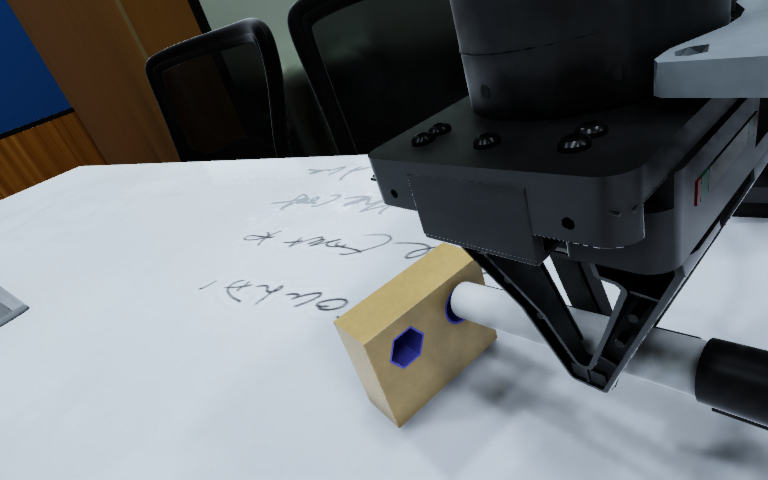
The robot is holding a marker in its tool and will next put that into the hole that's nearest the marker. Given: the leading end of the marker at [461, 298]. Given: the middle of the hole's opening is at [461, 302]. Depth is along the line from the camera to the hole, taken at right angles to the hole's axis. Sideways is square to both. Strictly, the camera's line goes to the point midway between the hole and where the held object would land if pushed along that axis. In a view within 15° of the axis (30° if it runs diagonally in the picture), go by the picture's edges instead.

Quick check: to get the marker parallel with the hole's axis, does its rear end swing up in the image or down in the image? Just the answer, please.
down
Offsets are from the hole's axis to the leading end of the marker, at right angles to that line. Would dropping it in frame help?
Yes
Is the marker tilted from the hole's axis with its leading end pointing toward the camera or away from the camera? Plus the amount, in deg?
away, 3 deg
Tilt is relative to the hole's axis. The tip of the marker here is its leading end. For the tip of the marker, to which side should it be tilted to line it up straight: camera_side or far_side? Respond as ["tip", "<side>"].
["tip", "camera_side"]
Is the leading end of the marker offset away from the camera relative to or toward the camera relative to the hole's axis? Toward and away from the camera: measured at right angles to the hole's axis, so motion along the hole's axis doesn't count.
toward
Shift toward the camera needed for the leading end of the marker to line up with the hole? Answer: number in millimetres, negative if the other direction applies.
-4.2
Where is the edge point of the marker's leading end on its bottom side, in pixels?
[455, 315]
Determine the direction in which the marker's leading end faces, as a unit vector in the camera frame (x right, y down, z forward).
[-0.60, -0.11, 0.79]
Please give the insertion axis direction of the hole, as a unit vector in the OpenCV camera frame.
[-0.59, -0.24, 0.77]
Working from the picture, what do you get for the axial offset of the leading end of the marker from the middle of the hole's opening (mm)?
2.5 mm
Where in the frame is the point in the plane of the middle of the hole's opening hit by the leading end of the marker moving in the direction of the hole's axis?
[457, 297]
